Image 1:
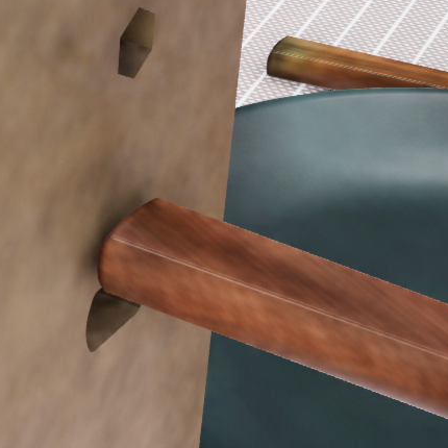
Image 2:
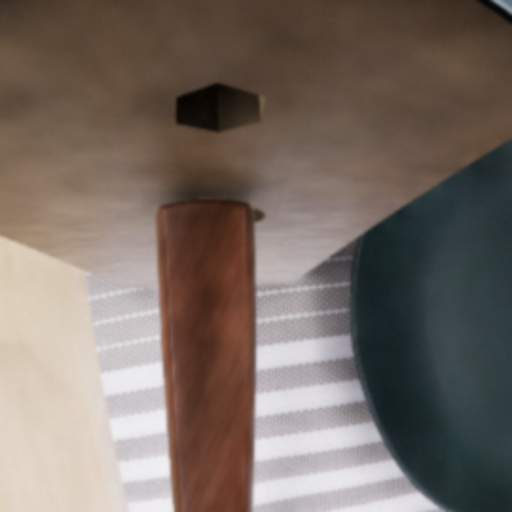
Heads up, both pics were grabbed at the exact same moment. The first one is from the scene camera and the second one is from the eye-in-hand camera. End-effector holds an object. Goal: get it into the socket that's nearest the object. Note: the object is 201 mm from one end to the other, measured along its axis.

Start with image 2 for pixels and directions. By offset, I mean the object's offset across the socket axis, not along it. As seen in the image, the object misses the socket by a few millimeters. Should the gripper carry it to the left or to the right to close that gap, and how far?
To the right, 3 mm
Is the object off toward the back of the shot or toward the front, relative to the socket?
Toward the front
